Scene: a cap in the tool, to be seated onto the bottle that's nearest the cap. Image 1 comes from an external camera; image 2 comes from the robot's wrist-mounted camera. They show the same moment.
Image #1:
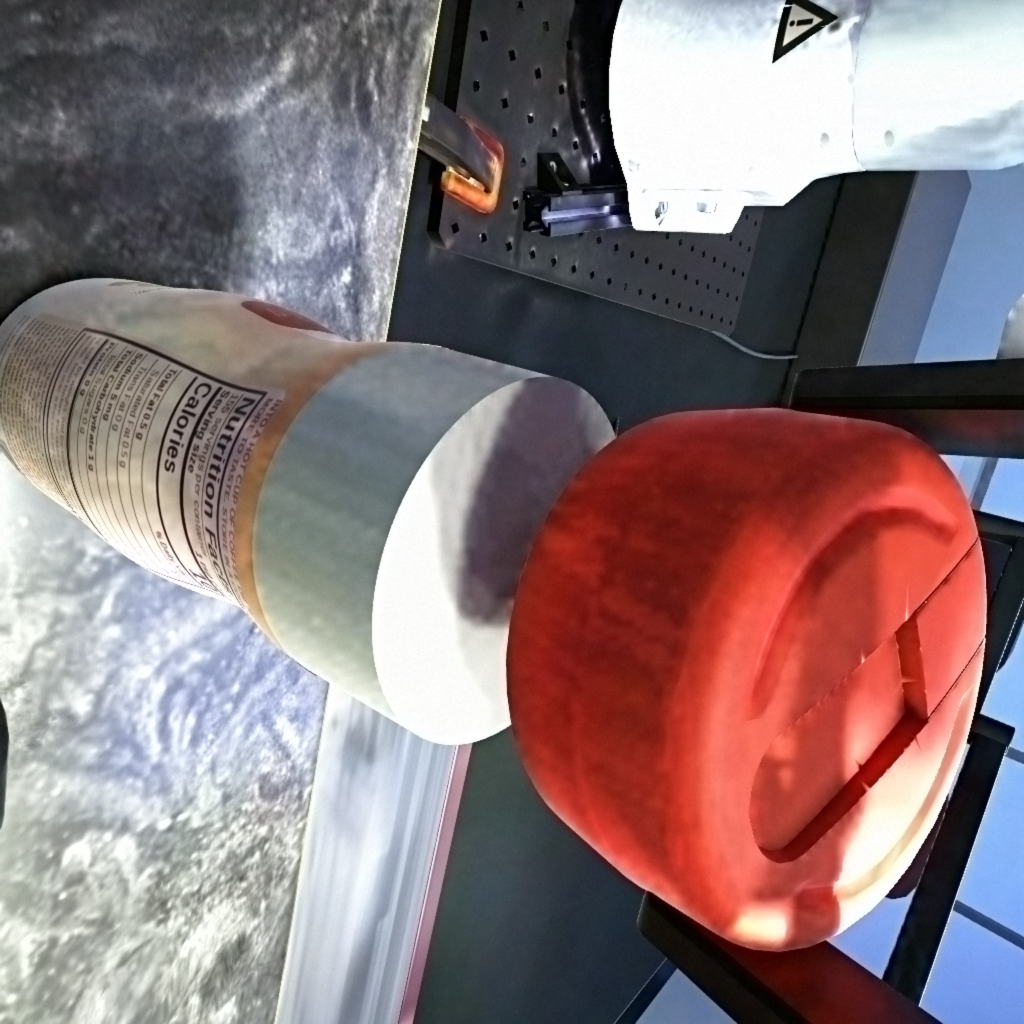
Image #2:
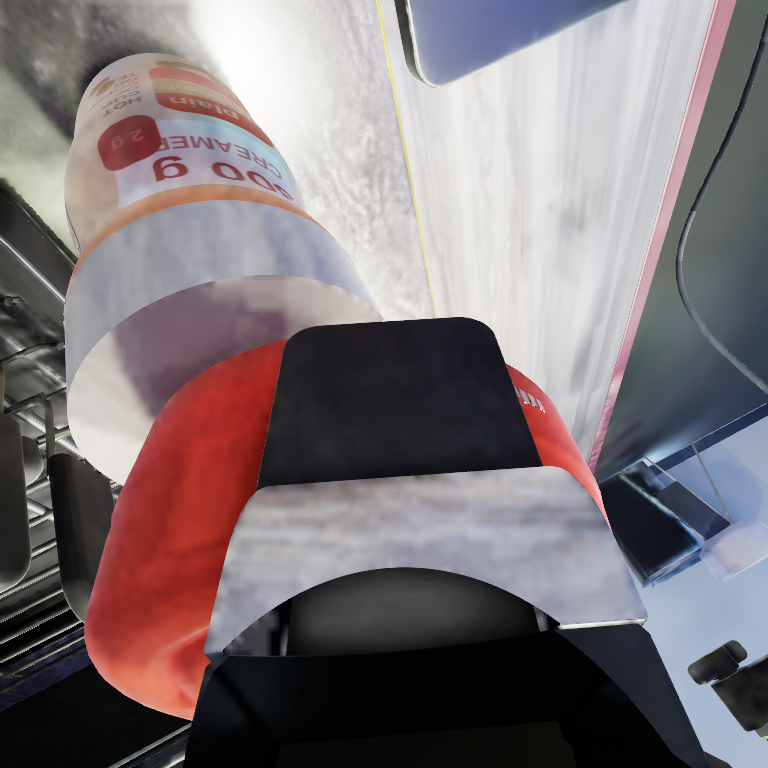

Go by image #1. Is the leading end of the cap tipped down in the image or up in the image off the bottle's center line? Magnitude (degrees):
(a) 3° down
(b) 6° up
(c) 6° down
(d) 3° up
a
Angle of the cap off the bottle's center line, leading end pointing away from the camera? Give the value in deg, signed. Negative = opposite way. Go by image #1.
20
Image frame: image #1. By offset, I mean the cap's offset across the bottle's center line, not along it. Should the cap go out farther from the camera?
No
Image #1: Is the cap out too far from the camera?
Yes
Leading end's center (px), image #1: (685, 632)
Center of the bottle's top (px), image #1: (525, 567)
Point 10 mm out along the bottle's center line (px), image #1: (571, 587)
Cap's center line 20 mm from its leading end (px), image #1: (791, 671)
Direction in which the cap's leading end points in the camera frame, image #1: [-0.56, -0.13, 0.82]
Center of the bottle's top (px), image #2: (258, 409)
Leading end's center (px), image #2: (363, 485)
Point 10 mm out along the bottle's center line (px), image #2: (269, 444)
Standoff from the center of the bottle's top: 25.6 mm
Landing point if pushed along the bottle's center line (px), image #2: (322, 392)
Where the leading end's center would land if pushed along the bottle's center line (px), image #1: (564, 579)
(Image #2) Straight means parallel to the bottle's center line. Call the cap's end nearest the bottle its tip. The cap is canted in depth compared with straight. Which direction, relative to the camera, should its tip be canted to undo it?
Toward the camera
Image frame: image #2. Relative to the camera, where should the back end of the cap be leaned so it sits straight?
Away from the camera
